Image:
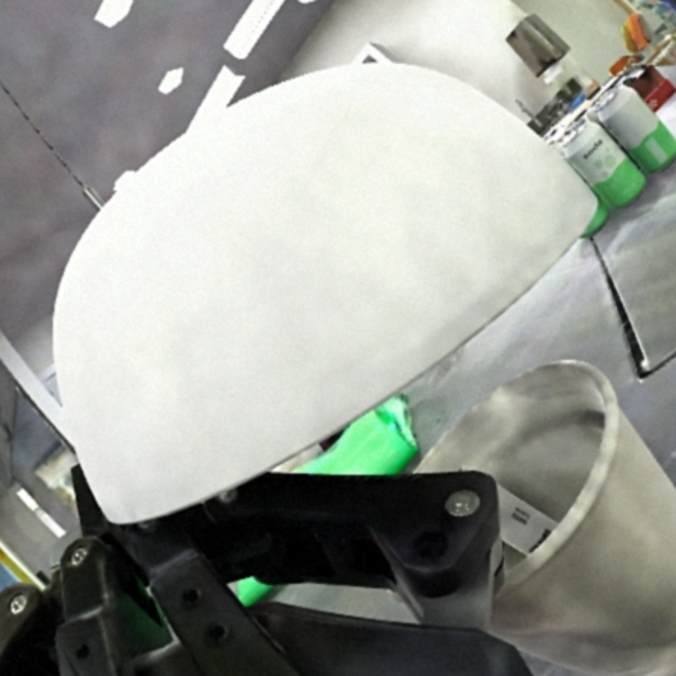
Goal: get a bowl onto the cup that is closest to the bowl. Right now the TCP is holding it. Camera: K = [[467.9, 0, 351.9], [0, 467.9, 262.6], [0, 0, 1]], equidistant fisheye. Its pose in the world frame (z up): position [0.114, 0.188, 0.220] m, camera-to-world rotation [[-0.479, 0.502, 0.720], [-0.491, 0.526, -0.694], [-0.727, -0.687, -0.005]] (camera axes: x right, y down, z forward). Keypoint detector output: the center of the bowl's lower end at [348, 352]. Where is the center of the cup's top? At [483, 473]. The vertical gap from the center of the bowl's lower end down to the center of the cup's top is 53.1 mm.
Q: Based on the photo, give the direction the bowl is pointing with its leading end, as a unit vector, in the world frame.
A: [0.11, 0.21, -0.97]
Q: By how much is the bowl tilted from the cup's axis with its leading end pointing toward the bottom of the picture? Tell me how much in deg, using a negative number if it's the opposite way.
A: 14
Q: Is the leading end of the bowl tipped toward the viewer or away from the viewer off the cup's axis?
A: Toward
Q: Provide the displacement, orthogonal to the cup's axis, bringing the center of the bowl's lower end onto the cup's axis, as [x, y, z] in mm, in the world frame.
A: [-14.8, 10.9, 0.0]
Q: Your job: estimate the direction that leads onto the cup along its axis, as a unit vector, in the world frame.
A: [0.00, 0.00, -1.00]
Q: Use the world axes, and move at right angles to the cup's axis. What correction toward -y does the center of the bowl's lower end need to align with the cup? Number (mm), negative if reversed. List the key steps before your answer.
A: Move toward the bottom of the picture ≈ 0.2 mm, along [0.58, 0.81, 0.00]
Move away from the viewer ≈ -18.4 mm, along [0.81, -0.58, 0.00]
y: 0.2 × 0.81 + -18.4 × -0.58 = 10.8 mm
Answer: -10.8
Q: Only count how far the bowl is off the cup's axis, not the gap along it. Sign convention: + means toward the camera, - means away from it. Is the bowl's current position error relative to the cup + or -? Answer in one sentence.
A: The error is -.
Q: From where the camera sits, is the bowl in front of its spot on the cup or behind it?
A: behind
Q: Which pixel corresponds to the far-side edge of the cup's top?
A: [440, 436]
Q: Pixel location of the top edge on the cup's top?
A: [576, 358]
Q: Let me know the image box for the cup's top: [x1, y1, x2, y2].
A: [377, 358, 610, 606]
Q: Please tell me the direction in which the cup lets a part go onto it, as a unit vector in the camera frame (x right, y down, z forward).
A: [0.73, 0.69, 0.01]
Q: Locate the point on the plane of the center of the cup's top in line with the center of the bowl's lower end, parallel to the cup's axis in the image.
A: [464, 455]
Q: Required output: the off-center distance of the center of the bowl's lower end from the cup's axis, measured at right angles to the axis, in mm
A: 18.4 mm
